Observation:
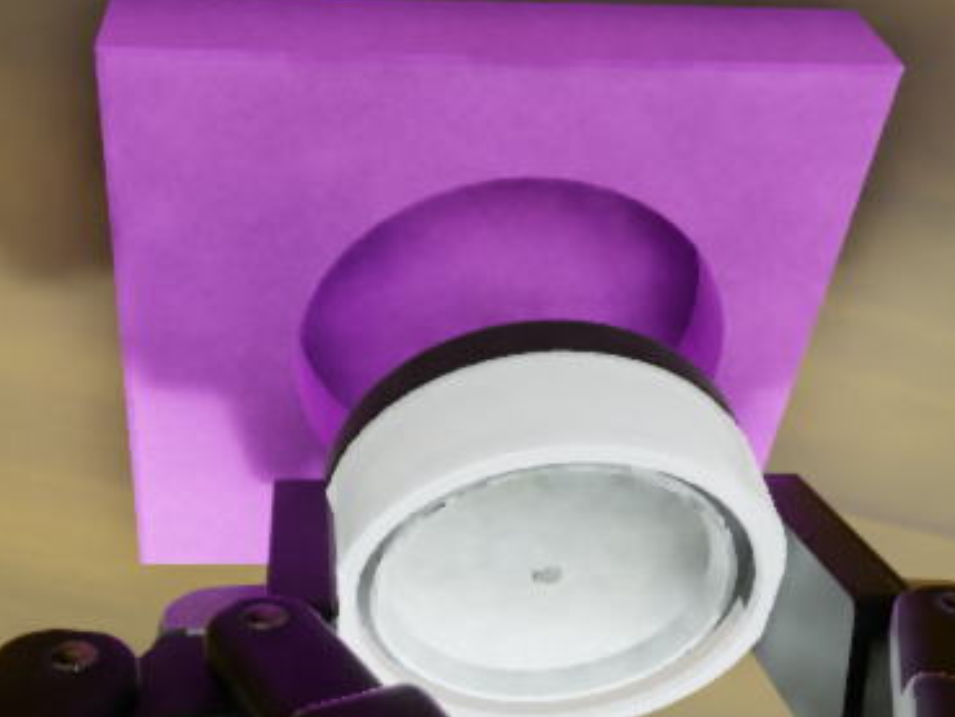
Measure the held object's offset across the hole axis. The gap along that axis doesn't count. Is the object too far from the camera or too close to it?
Too far from the camera, by 11.6 mm.
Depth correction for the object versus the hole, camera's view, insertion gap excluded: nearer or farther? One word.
nearer
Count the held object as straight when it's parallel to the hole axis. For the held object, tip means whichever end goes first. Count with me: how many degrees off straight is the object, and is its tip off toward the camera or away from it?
2 degrees, toward the camera.
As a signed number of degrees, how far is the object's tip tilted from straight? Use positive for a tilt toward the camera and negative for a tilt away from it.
+2°
